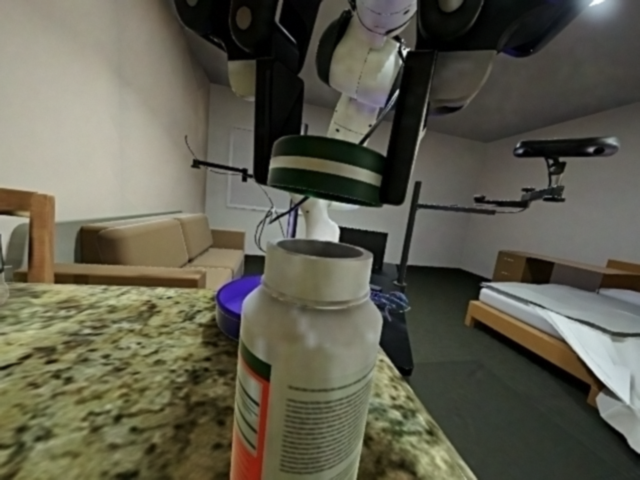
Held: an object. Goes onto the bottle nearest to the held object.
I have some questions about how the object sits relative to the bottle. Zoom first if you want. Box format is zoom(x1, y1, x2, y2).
zoom(190, 90, 420, 320)
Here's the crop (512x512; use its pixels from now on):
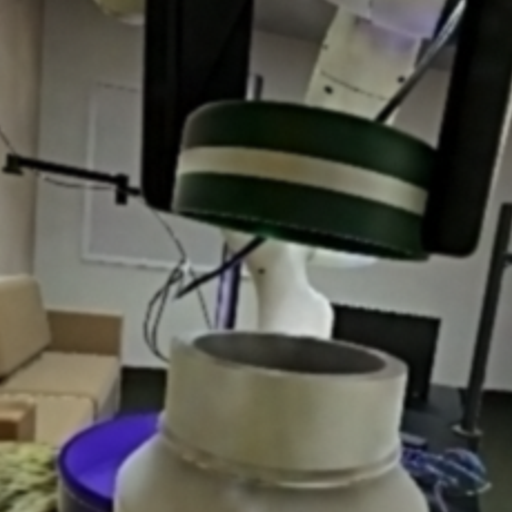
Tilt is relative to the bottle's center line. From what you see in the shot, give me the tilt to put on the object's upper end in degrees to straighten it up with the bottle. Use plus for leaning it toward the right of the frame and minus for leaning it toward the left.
-4°
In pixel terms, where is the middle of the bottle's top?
[289, 350]
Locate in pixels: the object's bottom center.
[300, 238]
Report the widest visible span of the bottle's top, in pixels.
238 px
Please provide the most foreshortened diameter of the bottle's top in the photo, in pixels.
44 px
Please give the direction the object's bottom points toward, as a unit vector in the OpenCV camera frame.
[-0.19, 0.97, 0.13]
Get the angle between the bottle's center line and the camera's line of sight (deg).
80 degrees
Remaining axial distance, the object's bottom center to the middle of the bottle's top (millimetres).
18 mm
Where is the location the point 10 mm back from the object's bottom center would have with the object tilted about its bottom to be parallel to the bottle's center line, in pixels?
[308, 172]
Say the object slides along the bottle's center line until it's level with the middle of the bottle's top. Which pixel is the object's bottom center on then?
[287, 350]
